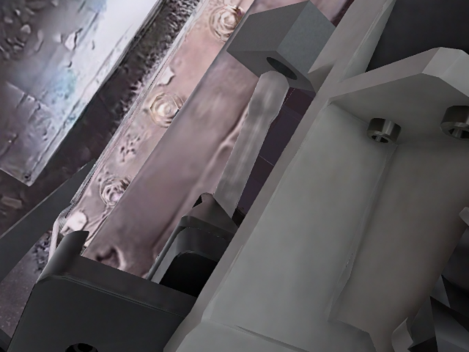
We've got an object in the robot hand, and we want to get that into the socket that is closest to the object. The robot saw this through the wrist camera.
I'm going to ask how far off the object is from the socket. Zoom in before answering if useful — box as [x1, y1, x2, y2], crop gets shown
[180, 30, 350, 200]
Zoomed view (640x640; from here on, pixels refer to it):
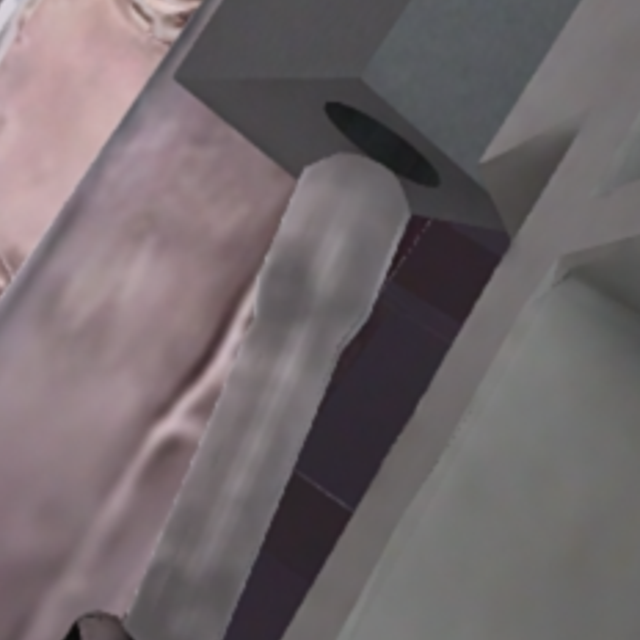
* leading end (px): [363, 175]
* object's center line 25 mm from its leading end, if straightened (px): [254, 337]
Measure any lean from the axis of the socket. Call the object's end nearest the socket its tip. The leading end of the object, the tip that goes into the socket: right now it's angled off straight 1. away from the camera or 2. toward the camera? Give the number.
1
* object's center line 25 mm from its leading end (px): [291, 348]
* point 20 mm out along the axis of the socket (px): [291, 279]
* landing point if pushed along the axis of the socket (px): [379, 152]
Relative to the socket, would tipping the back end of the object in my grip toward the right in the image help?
No
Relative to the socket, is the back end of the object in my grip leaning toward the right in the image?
Yes
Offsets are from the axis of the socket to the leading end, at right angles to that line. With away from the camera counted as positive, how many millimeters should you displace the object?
-4.1 mm
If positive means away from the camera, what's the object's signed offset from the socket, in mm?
+4.1 mm
